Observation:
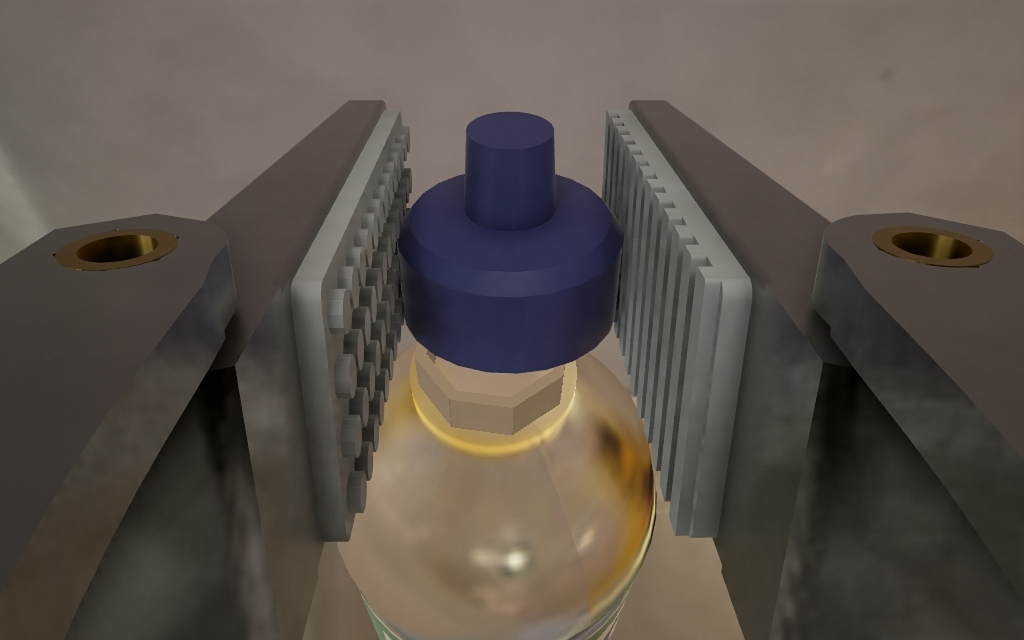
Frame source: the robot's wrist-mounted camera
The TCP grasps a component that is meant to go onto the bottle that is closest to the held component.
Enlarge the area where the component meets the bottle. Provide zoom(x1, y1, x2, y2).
zoom(250, 0, 760, 510)
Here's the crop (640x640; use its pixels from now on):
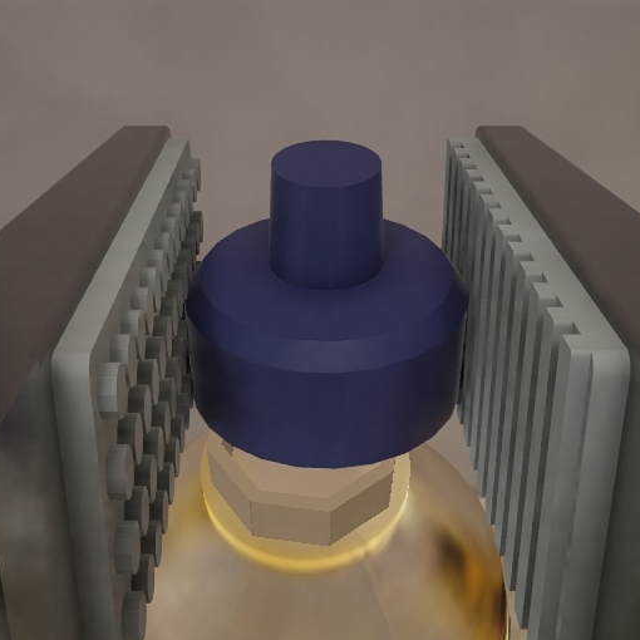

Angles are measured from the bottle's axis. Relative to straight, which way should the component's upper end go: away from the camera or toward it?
Its upper end should go toward the camera.

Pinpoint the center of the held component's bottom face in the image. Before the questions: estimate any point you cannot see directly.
[325, 381]

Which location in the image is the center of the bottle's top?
[306, 427]

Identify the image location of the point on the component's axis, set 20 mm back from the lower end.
[326, 185]

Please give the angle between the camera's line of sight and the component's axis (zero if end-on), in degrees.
53°

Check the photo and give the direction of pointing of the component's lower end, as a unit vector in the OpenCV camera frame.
[0.00, 0.79, 0.61]

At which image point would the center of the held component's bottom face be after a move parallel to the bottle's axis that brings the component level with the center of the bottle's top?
[325, 425]

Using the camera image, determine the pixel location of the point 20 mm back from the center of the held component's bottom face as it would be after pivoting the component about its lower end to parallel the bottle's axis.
[328, 226]
